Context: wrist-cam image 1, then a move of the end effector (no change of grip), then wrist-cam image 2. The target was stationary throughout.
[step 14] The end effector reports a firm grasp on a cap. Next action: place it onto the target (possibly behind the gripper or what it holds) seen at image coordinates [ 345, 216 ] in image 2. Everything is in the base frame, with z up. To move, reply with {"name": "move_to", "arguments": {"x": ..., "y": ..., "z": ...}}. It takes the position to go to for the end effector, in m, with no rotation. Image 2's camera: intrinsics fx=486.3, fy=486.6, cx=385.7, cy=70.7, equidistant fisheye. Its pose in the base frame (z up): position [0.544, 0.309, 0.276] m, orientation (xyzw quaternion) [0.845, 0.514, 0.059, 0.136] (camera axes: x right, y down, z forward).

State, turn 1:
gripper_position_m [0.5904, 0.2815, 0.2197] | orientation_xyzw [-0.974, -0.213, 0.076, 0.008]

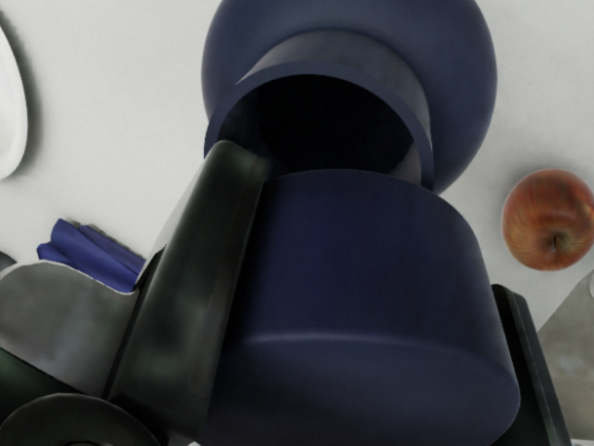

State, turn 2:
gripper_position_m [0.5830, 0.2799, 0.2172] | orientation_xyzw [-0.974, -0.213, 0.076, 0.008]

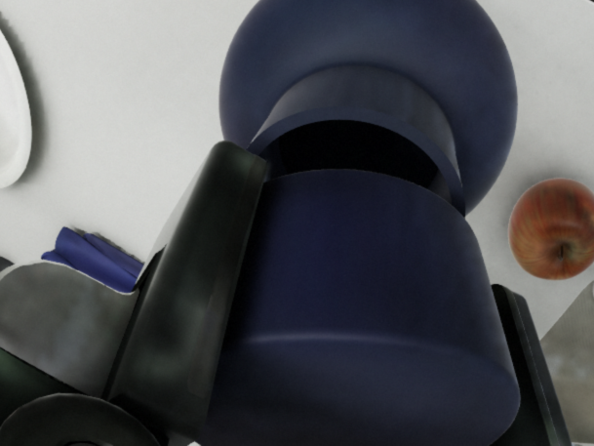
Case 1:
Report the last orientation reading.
[-0.974, -0.213, 0.076, 0.008]

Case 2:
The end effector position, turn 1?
[0.5904, 0.2815, 0.2197]

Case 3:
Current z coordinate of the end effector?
0.2172
